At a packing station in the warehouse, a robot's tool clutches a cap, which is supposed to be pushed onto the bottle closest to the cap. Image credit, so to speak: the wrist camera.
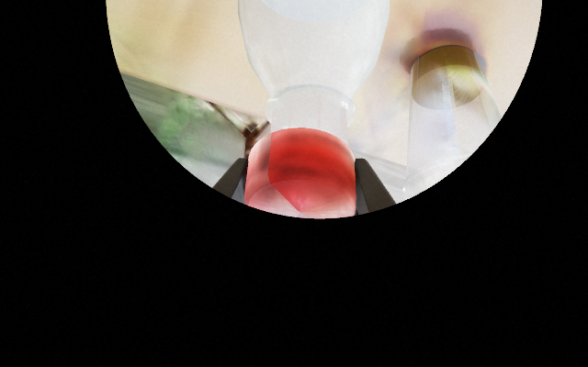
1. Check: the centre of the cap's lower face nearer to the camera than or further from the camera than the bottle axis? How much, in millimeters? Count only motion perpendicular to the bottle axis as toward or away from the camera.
13.5 mm nearer
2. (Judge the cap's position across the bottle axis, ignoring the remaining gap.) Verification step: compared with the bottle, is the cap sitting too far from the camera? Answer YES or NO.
NO
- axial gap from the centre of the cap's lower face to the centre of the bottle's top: 14.2 mm
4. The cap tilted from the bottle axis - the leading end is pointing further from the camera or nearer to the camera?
further
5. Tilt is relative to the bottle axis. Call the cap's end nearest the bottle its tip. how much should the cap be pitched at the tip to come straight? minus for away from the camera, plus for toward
+10°
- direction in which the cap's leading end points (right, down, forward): [0.03, -0.79, 0.61]
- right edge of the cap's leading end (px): (356, 166)
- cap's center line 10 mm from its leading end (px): (301, 192)
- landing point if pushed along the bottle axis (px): (303, 126)
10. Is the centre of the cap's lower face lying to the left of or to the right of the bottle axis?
left
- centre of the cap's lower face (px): (301, 165)
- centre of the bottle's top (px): (309, 149)
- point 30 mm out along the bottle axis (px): (307, 231)
